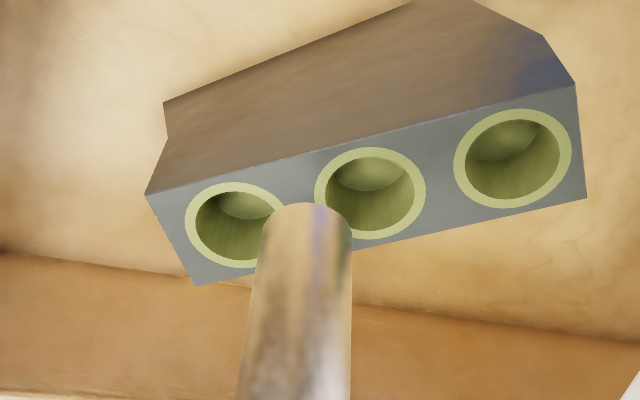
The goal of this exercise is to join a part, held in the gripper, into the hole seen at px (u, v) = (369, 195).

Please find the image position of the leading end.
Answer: (307, 233)
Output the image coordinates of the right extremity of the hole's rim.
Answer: (414, 195)
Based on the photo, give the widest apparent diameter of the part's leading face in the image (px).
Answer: 89
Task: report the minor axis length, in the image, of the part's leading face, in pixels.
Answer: 64
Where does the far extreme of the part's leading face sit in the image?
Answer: (309, 264)
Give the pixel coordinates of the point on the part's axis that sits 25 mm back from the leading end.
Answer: (301, 300)
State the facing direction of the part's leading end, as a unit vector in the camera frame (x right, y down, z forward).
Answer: [0.05, -0.66, 0.75]
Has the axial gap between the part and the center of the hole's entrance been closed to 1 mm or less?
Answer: no
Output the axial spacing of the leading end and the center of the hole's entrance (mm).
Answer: 30.7
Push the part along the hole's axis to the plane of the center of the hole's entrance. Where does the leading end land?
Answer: (311, 175)
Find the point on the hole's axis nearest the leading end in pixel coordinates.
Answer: (373, 254)
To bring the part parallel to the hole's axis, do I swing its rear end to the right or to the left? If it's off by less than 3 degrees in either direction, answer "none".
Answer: none
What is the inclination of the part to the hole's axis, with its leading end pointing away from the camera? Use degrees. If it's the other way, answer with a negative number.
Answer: -6
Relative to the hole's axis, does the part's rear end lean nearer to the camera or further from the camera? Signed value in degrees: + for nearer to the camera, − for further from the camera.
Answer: -6
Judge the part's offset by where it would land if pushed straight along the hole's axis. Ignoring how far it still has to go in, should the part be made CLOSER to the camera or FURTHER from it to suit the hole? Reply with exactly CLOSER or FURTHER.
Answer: FURTHER
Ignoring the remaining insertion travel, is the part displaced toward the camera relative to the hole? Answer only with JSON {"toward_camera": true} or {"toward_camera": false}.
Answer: {"toward_camera": true}
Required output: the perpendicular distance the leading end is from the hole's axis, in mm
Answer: 20.7
